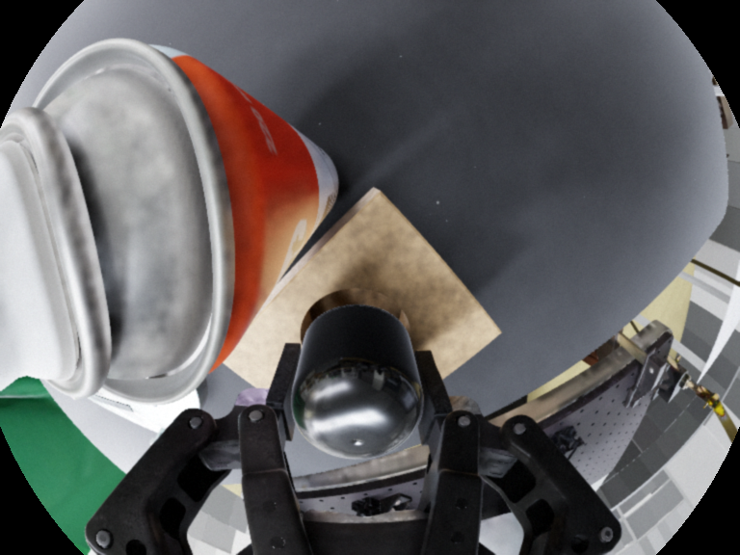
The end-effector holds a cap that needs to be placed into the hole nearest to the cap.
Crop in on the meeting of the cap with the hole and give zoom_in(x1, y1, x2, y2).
zoom_in(240, 240, 470, 470)
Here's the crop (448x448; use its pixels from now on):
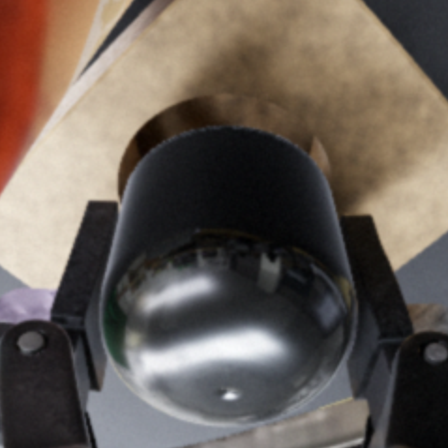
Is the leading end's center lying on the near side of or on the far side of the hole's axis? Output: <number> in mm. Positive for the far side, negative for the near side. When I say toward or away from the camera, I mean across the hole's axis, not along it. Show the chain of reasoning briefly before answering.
Leading end at [227, 217], hole at [224, 193]
Gap along the axis ≈ 5.3 mm
Pushed straight in, it lands at [227, 205]
Its miss has a component of 12.4 px to the far side
Scale that way ≈ 3.18 px/mm
Offset = 12.4 / 3.18 = 3.9 mm
Final answer: 3.9
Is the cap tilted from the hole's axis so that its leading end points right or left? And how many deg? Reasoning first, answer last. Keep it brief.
Leading end at [227, 217]
50 mm back along its center line: [228, 383]
If it were straight, that would be at [231, 379]
The difference has a component of 3.6 px left
At about 5.65 px/mm, that's 3.6 / 5.65 = 0.6 mm
Its tail end leans asin(0.6 / 50) = 1° that way, so its leading end points right
Final answer: 1° right
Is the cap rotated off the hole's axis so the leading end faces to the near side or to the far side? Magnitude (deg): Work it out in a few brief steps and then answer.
If it were straight, the cap would be seen about 36° from end-on
It's seen about 38° from end-on
Its tail end leans 38 - 36 = 2° to the far side, so its leading end points to the near side
Final answer: 2° to the near side
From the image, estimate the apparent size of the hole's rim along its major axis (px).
214
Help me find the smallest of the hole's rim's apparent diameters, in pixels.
178
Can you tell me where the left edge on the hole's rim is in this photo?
[118, 192]
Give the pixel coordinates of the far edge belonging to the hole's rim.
[226, 273]
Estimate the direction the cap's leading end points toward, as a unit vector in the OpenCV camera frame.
[-0.04, -0.38, 0.92]
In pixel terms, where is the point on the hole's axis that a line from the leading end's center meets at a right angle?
[224, 205]
